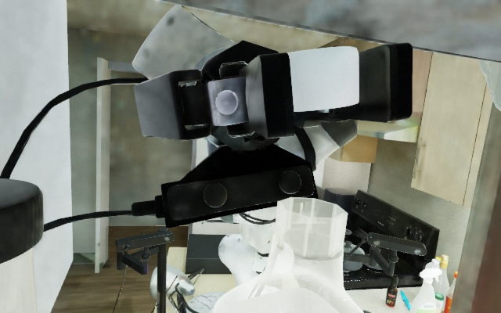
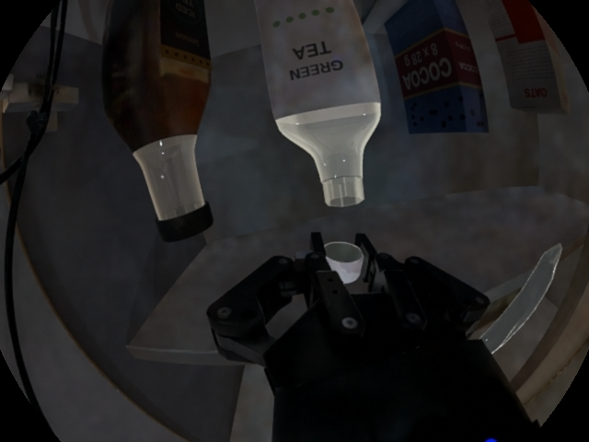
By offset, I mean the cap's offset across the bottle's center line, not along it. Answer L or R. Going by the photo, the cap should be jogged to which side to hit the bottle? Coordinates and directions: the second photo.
R
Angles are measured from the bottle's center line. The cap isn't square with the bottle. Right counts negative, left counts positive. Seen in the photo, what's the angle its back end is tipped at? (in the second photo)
12°
